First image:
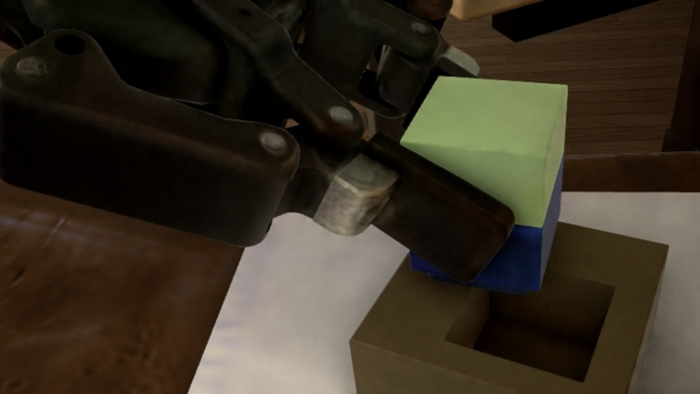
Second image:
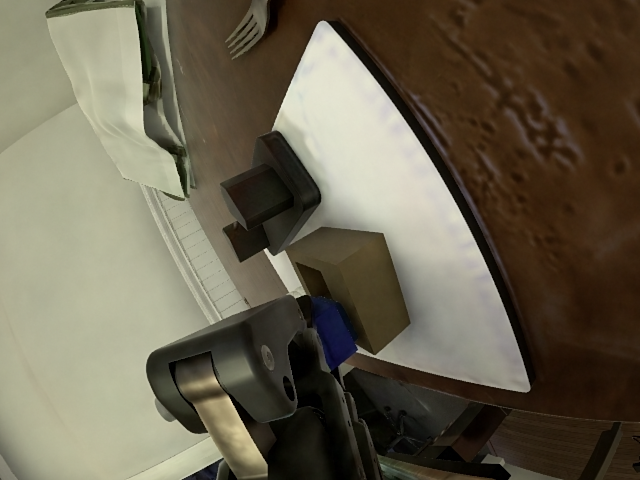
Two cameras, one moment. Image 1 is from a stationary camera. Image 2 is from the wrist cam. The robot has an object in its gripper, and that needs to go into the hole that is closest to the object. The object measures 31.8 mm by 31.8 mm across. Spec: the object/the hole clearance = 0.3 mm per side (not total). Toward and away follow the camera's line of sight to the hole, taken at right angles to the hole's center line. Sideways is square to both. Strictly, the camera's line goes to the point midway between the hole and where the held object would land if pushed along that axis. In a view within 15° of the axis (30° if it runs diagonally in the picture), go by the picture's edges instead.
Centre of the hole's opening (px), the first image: [532, 313]
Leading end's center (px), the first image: [487, 254]
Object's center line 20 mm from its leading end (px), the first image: [487, 192]
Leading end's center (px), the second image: [338, 317]
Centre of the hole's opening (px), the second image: [316, 288]
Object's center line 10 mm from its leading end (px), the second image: [325, 327]
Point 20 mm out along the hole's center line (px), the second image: [289, 306]
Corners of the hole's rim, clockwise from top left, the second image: [294, 261], [320, 271], [341, 317], [314, 302]
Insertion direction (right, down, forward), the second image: [0.78, -0.47, 0.40]
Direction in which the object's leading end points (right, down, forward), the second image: [0.78, -0.48, 0.41]
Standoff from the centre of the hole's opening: 1.4 mm
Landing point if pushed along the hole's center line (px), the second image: [340, 315]
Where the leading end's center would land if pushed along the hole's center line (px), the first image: [487, 259]
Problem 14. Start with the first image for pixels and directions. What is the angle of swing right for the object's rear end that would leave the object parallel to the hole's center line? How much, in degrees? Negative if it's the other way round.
0.7
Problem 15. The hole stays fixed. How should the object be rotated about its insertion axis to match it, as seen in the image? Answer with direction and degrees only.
clockwise 6.6 degrees
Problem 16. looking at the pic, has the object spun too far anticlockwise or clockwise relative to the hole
anticlockwise
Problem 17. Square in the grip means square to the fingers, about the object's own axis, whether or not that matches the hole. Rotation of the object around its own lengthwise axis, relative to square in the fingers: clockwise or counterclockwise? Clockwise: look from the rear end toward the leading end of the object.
Counterclockwise
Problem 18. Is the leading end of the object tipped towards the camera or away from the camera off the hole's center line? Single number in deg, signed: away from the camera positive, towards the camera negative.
-0.5
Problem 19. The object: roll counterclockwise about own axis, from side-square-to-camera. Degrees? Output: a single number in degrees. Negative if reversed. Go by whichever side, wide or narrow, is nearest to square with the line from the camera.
-13.1
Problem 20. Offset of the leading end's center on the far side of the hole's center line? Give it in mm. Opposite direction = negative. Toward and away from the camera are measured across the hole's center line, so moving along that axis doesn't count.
18.9
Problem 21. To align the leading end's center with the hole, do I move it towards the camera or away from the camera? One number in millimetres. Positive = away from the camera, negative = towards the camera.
-18.9
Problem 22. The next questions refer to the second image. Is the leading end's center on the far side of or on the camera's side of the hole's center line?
Camera's side
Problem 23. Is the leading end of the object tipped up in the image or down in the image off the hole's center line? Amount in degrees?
0.6° up
